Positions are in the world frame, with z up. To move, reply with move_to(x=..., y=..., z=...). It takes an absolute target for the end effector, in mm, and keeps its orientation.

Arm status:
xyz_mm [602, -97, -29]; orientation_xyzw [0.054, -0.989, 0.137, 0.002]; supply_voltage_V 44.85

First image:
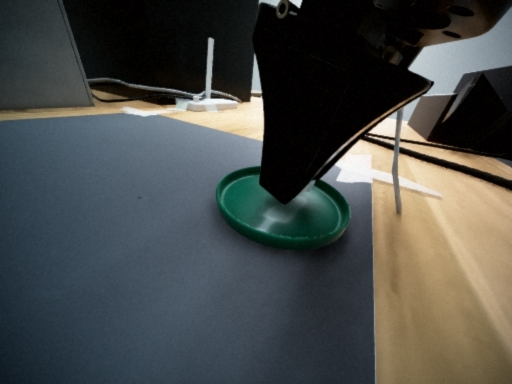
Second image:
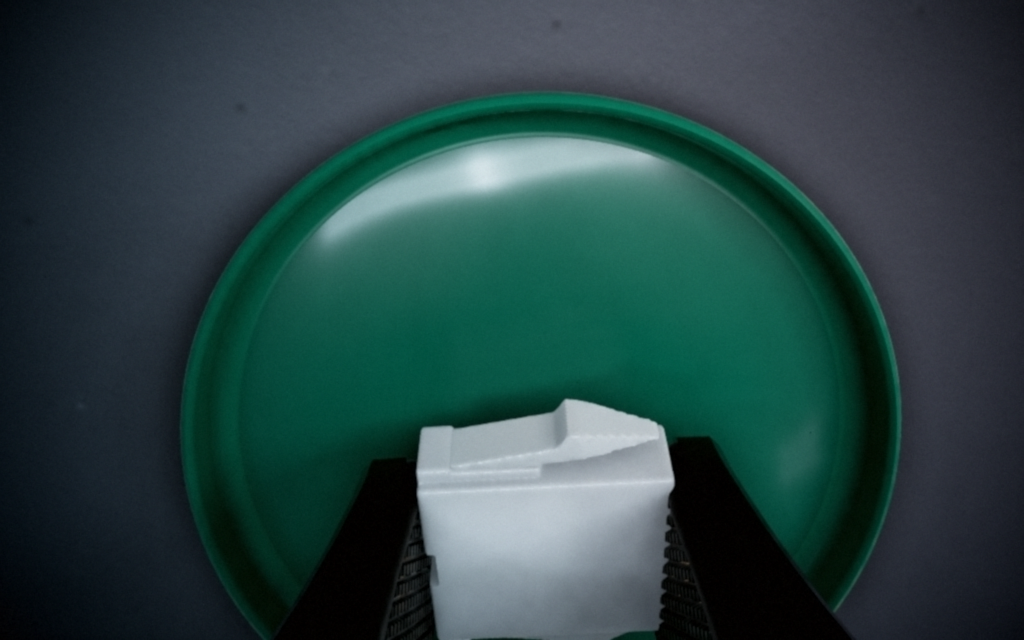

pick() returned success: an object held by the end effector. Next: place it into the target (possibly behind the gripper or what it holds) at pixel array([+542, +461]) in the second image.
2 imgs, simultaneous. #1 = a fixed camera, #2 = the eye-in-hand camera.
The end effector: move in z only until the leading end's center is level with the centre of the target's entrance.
move_to(x=602, y=-97, z=-38)

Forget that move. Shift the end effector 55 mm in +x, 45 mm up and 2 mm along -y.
move_to(x=657, y=-99, z=16)
